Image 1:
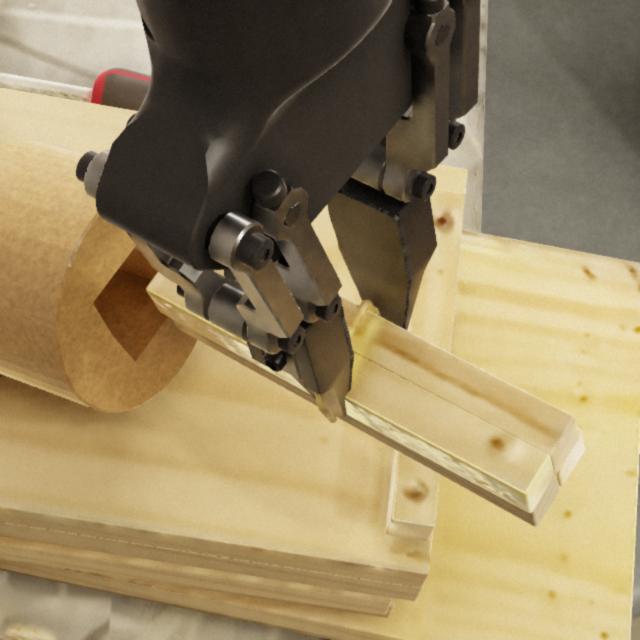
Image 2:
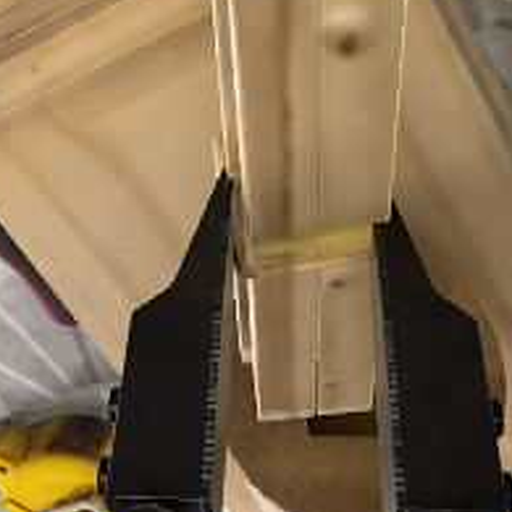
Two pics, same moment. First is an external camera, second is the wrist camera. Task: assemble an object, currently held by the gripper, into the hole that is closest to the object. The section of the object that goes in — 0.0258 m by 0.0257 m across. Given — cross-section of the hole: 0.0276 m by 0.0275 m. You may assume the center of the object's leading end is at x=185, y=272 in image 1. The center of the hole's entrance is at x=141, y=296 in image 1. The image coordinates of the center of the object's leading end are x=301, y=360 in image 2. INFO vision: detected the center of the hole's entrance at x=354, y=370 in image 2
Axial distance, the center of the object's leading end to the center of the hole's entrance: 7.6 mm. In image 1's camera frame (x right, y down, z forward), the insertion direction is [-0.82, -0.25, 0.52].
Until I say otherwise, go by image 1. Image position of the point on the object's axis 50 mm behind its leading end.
x=339, y=355
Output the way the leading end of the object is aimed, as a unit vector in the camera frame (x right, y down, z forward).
[-0.81, -0.43, 0.40]
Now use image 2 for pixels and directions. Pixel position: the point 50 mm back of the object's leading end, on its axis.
x=300, y=214
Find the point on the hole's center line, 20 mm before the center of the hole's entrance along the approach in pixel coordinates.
x=349, y=338
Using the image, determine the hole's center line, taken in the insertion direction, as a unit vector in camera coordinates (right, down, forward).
[0.16, 0.60, 0.78]
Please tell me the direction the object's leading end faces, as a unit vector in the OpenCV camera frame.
[0.06, 0.75, 0.66]
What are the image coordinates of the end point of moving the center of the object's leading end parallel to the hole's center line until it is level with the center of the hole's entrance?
x=304, y=371
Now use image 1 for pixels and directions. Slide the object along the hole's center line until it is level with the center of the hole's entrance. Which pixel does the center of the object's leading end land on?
x=163, y=265
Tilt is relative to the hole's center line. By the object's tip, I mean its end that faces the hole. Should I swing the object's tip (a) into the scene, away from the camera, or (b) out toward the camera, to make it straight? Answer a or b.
a
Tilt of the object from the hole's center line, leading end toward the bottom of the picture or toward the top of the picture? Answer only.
Up
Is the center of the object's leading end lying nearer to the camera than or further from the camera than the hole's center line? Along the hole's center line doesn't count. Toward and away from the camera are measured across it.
Further
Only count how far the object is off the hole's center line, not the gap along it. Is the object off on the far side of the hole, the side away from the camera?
Yes
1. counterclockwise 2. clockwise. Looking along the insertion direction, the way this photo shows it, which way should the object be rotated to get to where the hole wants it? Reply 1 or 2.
2
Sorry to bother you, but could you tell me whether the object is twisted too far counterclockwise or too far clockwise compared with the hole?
Counterclockwise
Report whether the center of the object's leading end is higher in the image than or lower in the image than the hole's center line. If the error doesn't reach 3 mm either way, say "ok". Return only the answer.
Higher
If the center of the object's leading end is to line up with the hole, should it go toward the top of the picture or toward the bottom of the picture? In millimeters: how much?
Down, 9.6 mm
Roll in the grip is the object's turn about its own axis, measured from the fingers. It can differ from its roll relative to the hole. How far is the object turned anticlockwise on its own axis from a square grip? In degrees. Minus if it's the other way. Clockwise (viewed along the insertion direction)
8
